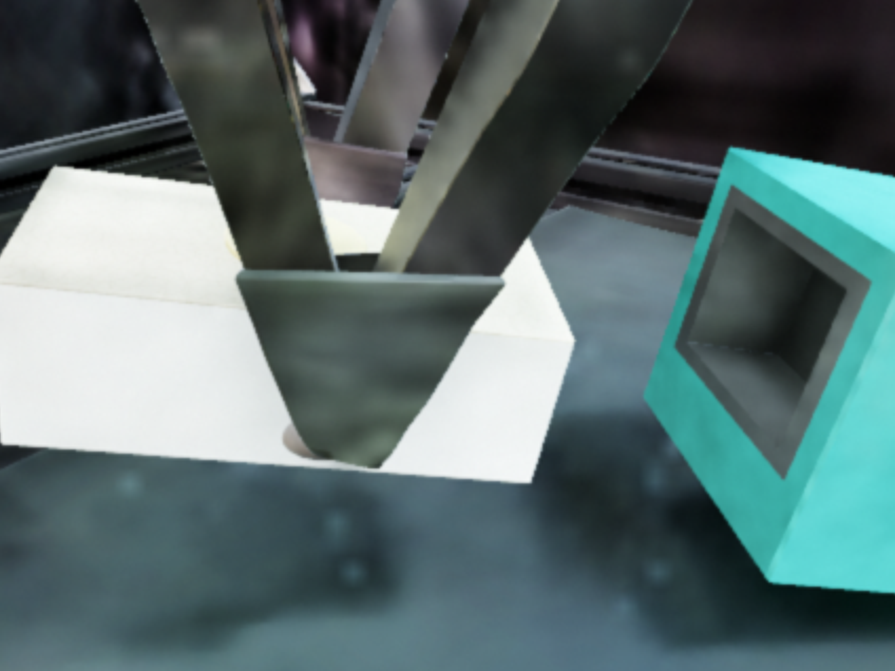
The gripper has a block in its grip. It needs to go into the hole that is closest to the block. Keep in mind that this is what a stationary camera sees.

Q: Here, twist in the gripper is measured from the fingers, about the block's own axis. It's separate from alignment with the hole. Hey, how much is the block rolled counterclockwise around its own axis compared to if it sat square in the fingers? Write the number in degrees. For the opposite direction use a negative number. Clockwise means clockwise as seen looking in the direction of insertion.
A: -5

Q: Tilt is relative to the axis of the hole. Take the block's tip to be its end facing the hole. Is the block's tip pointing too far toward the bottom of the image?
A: No

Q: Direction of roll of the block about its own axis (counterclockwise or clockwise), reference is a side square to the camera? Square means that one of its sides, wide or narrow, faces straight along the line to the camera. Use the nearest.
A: clockwise

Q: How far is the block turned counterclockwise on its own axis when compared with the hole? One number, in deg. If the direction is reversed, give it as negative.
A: -6
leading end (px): (527, 347)
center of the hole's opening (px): (755, 319)
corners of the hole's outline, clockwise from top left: (735, 207), (847, 289), (778, 449), (686, 342)
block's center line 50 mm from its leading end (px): (177, 311)
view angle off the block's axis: 73°
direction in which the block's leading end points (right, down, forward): [0.98, 0.09, 0.18]
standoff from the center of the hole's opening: 34.6 mm
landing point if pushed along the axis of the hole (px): (740, 375)
